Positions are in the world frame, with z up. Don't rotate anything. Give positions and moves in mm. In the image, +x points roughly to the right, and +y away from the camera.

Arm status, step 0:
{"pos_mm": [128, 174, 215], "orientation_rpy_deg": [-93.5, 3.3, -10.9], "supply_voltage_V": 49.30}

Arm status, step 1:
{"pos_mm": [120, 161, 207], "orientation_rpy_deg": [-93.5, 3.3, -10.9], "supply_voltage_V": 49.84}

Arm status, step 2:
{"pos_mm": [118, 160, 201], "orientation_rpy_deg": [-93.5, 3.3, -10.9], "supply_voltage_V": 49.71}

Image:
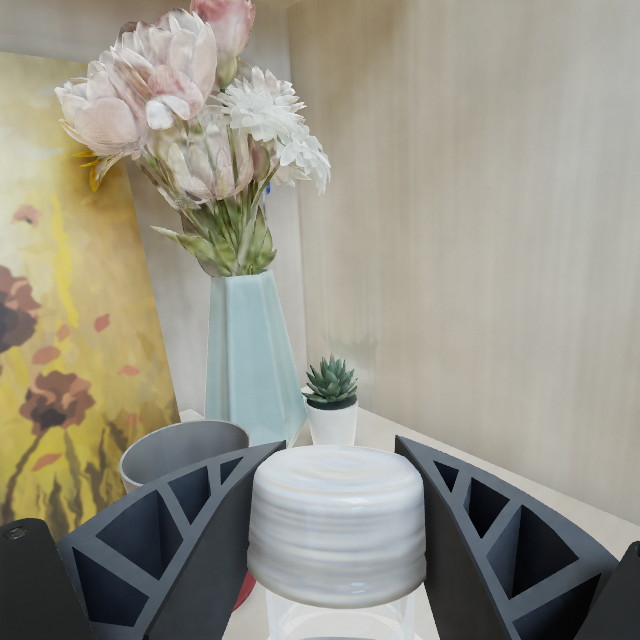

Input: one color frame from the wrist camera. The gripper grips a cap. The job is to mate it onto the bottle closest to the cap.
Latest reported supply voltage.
49.71 V
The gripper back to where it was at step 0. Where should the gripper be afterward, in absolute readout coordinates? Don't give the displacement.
[128, 174, 215]
